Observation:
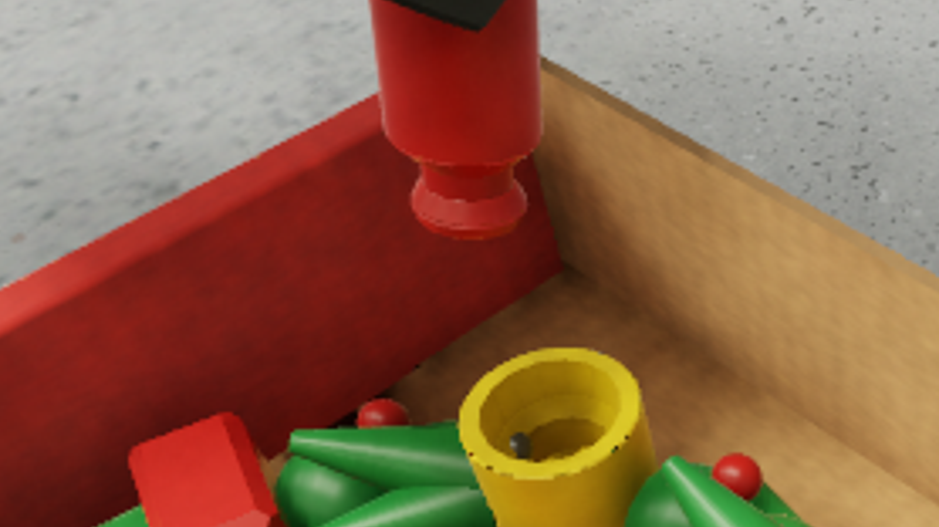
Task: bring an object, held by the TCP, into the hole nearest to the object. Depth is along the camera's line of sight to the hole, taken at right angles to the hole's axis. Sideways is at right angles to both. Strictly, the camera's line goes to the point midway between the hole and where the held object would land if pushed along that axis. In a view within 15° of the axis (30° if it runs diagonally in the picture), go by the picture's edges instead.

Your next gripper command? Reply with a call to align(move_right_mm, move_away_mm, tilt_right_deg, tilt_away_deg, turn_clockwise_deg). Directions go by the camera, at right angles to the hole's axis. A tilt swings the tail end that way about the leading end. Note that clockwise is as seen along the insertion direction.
align(1.7, 0.5, -13, -6, 0)
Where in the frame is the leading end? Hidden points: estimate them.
[471, 216]
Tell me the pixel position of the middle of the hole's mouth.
[550, 409]
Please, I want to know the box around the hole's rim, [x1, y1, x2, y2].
[479, 360, 619, 461]
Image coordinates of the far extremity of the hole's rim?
[534, 363]
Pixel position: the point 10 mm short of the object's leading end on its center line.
[464, 130]
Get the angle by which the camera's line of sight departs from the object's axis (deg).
61.2
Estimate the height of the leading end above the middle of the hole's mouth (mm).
32
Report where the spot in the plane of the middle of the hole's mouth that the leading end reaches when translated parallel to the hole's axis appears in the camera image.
[538, 415]
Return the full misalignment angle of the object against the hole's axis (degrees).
13.9
